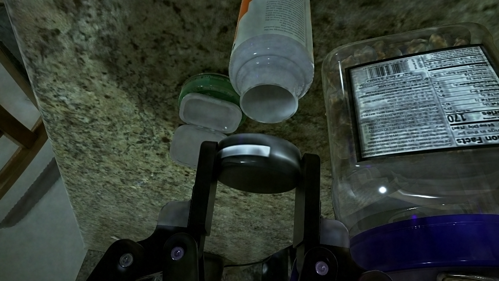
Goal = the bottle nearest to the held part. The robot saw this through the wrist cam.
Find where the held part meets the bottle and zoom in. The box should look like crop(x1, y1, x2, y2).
crop(170, 30, 340, 200)
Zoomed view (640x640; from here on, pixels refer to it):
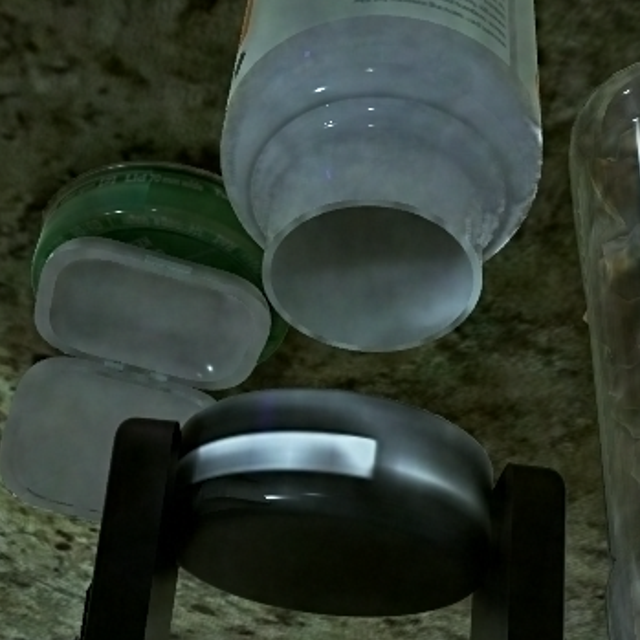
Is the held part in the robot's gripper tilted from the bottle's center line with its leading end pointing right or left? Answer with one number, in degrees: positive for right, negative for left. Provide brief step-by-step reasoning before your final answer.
Leading end at (333, 462)
10 mm back along its center line: (325, 535)
If it were straight, that would be at (328, 530)
The difference has a component of 2.3 px left
At about 8.16 px/mm, that's 2.3 / 8.16 = 0.3 mm
Its rear end leans asin(0.3 / 10) = 2° that way, so its leading end points right
Final answer: 2
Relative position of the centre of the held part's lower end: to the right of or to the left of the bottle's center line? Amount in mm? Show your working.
Leading end at (333, 462), bottle at (370, 281)
Gap along the axis ≈ 31.1 mm
Pushed straight on, it lands at (349, 282)
Its miss has a component of 21.2 px left
Scale that way ≈ 6.95 px/mm
Offset = 21.2 / 6.95 = 3.1 mm
Final answer: Left, 3.1 mm
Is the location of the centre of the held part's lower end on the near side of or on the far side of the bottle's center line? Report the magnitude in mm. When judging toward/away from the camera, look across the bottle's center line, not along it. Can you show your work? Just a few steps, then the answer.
Leading end at (333, 462), bottle at (370, 281)
Gap along the axis ≈ 31.1 mm
Pushed straight on, it lands at (349, 282)
Its miss has a component of 2.7 px to the far side
Scale that way ≈ 4.79 px/mm
Offset = 2.7 / 4.79 = 0.6 mm
Final answer: Far side, 0.6 mm
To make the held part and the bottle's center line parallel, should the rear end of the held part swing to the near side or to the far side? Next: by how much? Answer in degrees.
Near side, 9°
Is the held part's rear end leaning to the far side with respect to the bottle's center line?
Yes
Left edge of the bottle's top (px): (260, 273)
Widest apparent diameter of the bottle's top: 221 px
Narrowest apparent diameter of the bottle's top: 153 px
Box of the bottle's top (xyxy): [261, 198, 482, 352]
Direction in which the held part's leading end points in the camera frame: [0.12, -0.88, 0.45]
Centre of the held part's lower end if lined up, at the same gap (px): (358, 461)
